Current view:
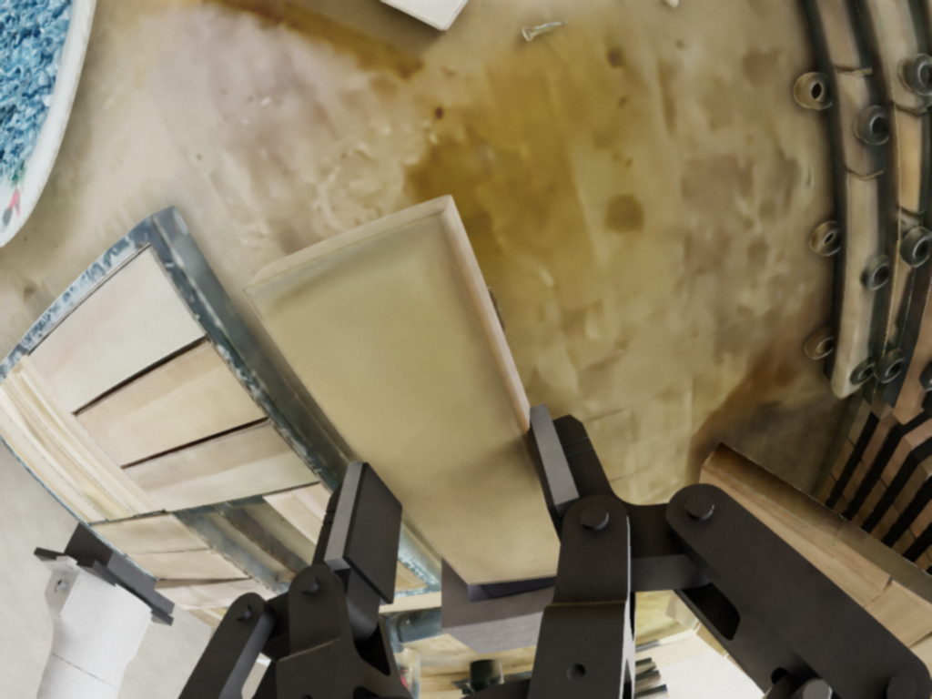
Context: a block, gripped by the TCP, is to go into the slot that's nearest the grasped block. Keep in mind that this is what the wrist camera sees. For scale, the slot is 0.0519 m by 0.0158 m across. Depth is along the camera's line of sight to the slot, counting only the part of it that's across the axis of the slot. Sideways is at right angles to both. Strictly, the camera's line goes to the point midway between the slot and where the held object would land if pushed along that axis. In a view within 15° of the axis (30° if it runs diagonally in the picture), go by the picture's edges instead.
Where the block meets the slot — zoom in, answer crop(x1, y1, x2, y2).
crop(230, 189, 740, 699)
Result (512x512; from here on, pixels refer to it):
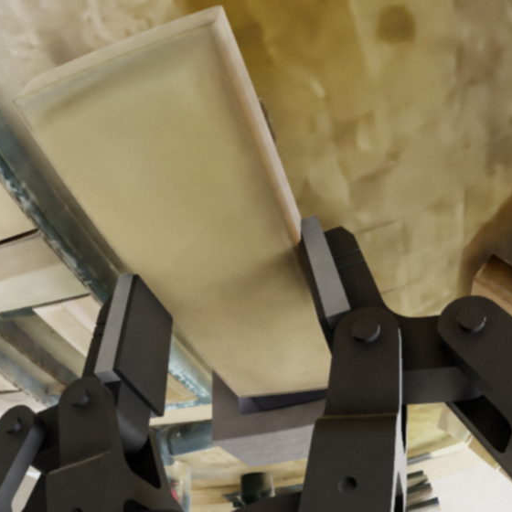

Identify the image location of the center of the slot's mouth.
(297, 387)

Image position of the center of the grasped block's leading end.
(293, 380)

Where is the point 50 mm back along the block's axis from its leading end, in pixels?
(256, 320)

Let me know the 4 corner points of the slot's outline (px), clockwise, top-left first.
(237, 383), (354, 356), (362, 389), (239, 415)

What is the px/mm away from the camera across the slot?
2.1

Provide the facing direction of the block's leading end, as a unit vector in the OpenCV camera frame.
[0.33, 0.77, 0.54]

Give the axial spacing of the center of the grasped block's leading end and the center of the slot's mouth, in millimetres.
3.1 mm

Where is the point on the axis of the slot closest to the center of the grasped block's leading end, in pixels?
(295, 385)

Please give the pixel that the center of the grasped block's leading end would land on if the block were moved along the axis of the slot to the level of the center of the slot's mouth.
(294, 383)

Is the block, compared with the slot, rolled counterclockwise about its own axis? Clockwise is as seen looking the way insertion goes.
No

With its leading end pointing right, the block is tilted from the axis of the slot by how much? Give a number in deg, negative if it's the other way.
-0.7

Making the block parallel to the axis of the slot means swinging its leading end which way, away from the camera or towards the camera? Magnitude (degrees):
Towards, 0.7°

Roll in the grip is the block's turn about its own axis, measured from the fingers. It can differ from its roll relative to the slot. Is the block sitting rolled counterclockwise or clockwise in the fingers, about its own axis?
Clockwise

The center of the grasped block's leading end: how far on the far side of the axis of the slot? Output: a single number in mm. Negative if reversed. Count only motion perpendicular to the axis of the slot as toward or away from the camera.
2.5
